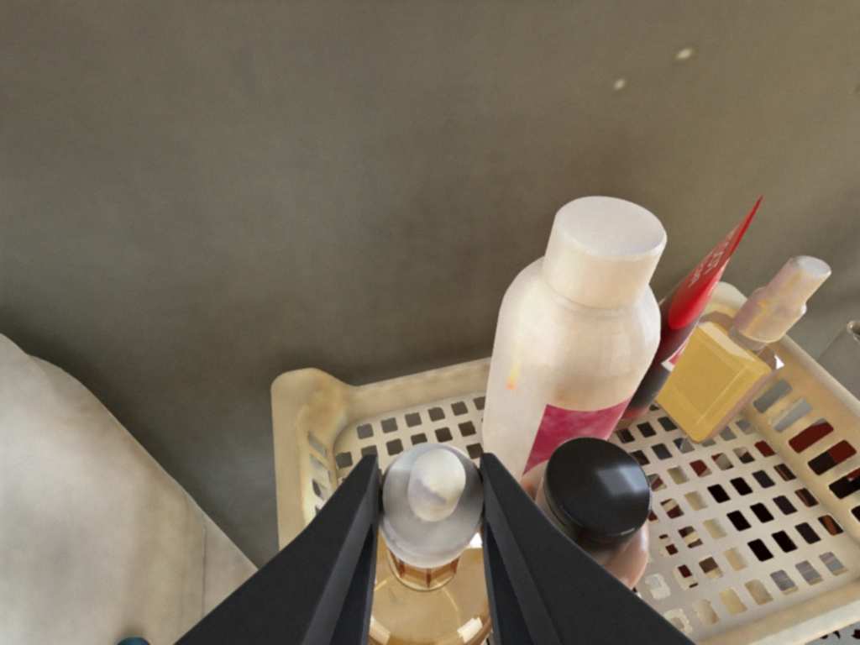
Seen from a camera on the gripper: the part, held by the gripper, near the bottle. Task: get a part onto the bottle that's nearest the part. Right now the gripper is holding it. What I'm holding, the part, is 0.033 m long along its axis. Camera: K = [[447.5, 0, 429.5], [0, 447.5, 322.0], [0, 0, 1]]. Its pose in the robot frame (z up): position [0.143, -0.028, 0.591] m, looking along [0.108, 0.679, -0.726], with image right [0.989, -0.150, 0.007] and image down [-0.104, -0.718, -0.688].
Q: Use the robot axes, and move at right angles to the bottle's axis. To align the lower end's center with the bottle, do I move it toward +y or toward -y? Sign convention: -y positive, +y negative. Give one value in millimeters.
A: +3.0
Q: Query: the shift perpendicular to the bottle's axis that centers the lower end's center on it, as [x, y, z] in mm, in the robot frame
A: [-1.0, -3.0, 0.0]
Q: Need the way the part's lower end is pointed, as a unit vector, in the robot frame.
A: [0.03, 0.18, -0.98]
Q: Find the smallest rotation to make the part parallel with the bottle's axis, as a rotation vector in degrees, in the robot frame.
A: [-10, 1, 0]
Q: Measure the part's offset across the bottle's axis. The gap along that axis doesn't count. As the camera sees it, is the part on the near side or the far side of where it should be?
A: the far side
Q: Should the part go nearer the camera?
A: Yes
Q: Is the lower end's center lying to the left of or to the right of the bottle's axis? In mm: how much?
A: 0.5 mm right
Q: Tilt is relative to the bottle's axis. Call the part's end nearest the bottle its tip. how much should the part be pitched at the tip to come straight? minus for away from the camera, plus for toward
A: +11°
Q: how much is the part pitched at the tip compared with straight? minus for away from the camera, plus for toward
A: -11°
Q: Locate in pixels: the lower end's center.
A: [427, 511]
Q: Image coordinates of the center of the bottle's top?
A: [425, 529]
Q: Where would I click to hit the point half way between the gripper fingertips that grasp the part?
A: [429, 473]
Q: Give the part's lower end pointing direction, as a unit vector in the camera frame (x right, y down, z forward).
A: [-0.01, 0.54, 0.84]
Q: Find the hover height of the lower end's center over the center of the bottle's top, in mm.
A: 3.2
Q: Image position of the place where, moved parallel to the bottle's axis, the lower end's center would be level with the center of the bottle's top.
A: [427, 516]
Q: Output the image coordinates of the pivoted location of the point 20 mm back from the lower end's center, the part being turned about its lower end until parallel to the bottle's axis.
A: [428, 476]
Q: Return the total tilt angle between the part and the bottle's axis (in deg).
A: 11
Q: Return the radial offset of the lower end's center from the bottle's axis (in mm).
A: 3.1
